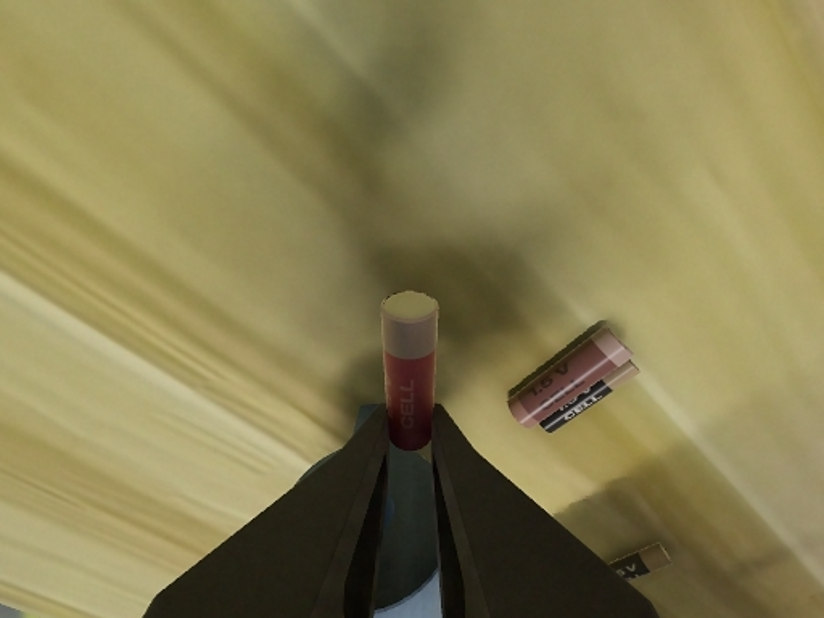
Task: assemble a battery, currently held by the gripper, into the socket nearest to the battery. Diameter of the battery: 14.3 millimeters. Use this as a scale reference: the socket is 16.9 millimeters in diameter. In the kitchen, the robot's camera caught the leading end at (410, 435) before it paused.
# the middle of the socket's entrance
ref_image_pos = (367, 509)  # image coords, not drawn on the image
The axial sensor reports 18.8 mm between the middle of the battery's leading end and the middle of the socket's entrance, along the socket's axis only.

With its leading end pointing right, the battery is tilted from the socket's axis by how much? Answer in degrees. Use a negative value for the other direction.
0

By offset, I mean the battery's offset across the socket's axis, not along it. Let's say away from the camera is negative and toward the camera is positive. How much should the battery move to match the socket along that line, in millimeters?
+11.4 mm

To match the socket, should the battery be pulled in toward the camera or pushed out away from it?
Pulled in

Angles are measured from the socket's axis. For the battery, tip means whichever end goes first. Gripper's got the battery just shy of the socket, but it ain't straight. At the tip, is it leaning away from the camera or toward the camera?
Away

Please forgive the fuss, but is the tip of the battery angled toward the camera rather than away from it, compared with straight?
No

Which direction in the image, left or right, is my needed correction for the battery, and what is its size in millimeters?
Left, 14.8 mm
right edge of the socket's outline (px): (394, 506)
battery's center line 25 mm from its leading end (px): (410, 378)
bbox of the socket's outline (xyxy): [340, 485, 394, 536]
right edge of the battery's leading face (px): (431, 433)
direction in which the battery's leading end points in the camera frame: [0.00, 0.84, 0.54]
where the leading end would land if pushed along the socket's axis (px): (410, 474)
